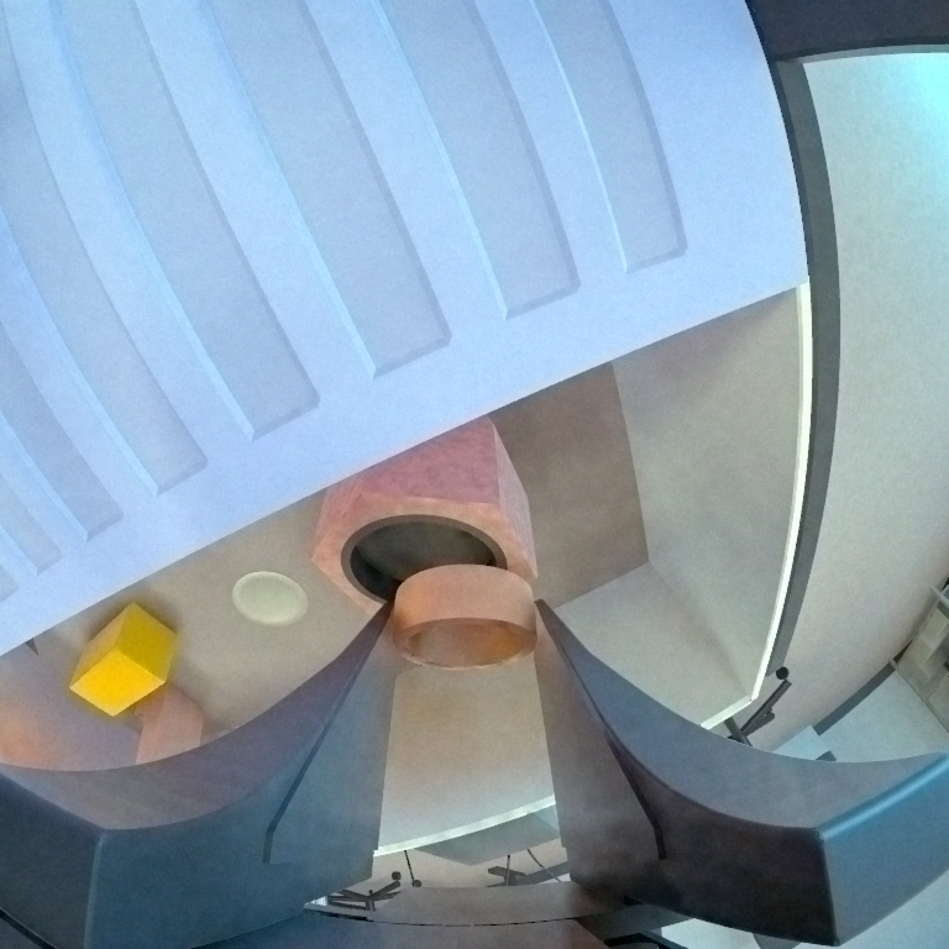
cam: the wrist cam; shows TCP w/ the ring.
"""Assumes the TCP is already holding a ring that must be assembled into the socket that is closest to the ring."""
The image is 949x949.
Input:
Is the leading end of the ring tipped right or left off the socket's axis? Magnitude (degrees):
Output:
left, 1°

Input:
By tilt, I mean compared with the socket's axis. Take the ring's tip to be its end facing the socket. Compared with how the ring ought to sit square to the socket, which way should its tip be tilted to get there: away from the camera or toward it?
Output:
Away from the camera

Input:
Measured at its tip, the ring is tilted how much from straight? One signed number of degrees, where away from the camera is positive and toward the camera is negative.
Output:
-5°

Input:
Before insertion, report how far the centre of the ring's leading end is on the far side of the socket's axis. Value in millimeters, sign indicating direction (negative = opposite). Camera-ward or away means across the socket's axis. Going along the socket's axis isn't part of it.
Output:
+10.1

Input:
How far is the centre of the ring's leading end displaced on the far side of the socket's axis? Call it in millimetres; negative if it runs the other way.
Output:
+10.1
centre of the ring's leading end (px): (464, 599)
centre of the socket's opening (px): (423, 570)
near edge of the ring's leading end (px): (468, 563)
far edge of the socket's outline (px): (424, 608)
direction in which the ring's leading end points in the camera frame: [-0.02, -0.73, 0.68]
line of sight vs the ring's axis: 63°
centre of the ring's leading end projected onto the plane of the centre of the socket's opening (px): (464, 591)
